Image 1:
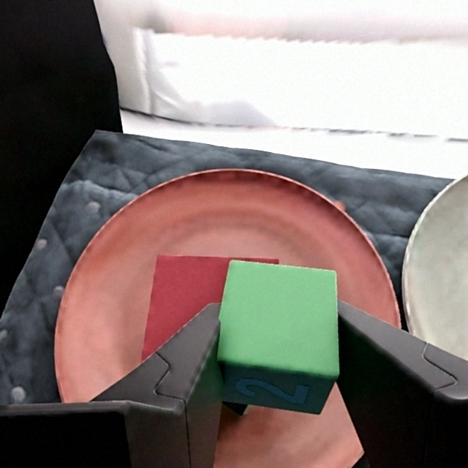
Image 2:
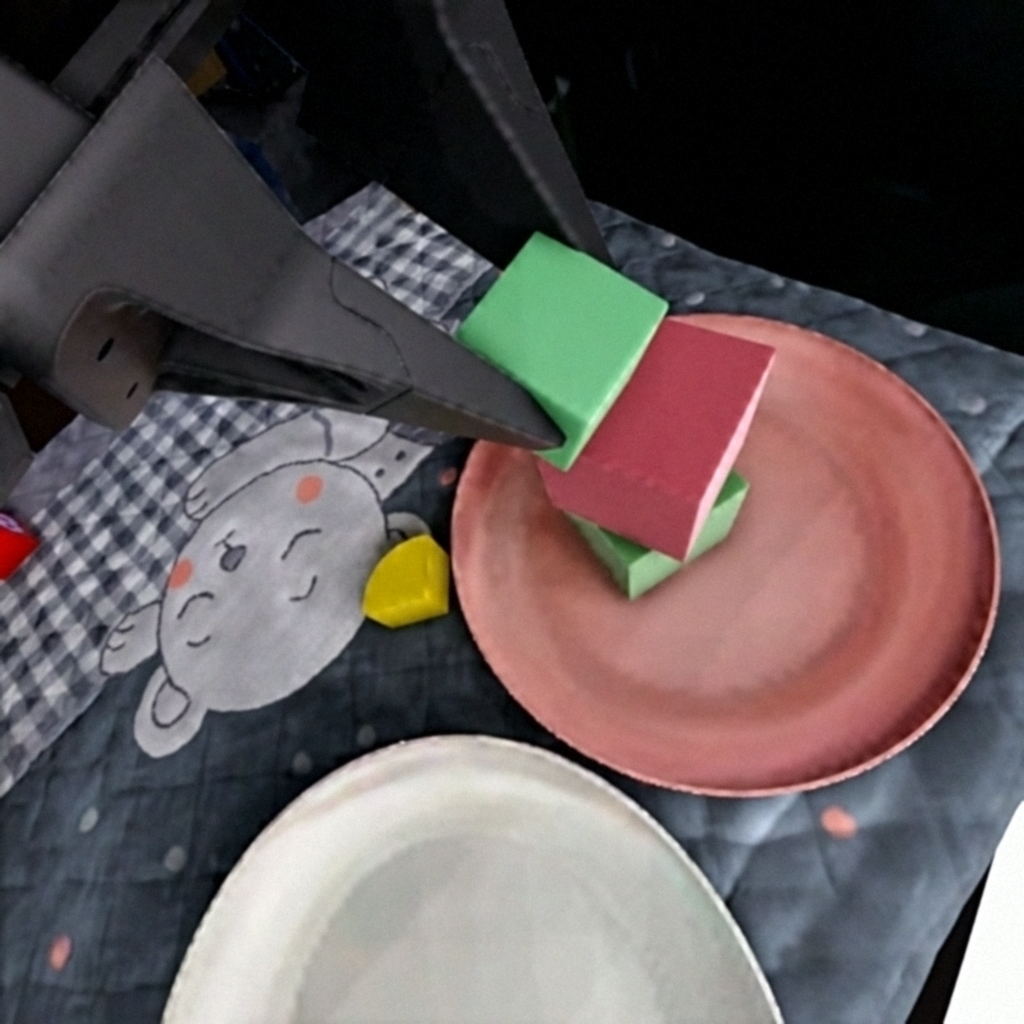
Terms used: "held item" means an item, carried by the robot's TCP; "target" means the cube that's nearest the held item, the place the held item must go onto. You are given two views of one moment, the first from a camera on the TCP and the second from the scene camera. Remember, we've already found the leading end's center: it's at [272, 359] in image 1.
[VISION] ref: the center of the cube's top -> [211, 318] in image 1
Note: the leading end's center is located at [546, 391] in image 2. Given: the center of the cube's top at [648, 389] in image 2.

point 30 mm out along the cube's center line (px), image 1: [197, 298]
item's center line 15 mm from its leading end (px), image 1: [275, 336]
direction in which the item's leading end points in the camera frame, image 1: [0.03, 0.66, 0.75]
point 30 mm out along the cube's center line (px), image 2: [652, 306]
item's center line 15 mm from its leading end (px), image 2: [553, 358]
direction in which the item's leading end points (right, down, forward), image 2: [-0.04, 0.23, 0.97]
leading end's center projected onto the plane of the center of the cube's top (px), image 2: [558, 438]
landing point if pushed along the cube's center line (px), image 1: [272, 365]
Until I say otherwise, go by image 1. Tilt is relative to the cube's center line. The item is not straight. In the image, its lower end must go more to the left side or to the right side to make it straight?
right
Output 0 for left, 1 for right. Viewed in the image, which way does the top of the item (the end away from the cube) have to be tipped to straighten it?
0
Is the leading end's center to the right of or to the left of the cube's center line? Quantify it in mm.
22.1 mm right
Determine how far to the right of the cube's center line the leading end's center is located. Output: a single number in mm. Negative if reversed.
22.1
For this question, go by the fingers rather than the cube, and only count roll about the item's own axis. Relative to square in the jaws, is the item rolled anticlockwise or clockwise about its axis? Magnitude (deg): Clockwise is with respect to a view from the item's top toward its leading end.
10 degrees clockwise
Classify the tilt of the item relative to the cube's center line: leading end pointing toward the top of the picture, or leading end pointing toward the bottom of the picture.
down
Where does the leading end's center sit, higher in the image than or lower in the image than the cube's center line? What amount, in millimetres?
16.9 mm lower
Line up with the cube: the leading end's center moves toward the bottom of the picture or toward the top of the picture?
up
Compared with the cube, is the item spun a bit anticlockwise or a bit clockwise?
clockwise
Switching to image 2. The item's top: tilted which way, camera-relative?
Toward the camera.
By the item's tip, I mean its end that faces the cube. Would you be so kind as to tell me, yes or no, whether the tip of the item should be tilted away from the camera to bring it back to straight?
No
